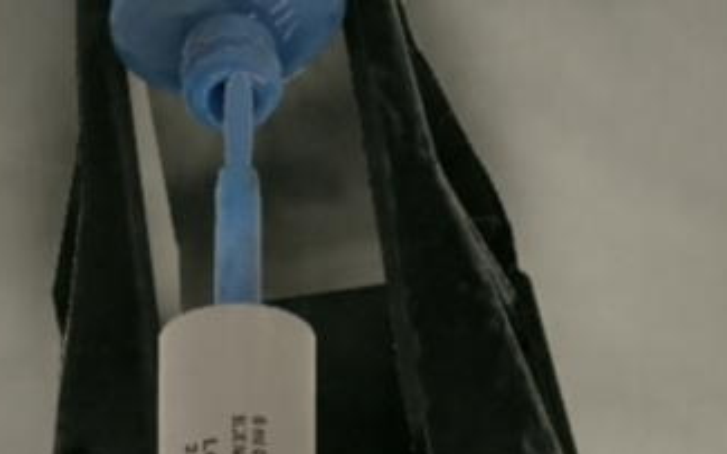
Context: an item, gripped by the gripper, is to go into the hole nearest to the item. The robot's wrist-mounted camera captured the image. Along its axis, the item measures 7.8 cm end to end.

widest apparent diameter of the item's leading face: 24 px
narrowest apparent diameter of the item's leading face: 15 px
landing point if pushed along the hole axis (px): (234, 31)
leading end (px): (238, 74)
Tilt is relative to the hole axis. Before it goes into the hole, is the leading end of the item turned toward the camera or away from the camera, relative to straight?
toward
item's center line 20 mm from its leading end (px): (237, 224)
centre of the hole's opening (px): (232, 101)
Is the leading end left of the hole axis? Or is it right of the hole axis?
right
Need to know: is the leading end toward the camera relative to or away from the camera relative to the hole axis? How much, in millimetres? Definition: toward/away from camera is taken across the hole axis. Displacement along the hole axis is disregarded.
toward, 9.9 mm
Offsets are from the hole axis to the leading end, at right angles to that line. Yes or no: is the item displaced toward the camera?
Yes
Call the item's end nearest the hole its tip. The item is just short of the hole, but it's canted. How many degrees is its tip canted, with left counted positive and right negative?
-4°
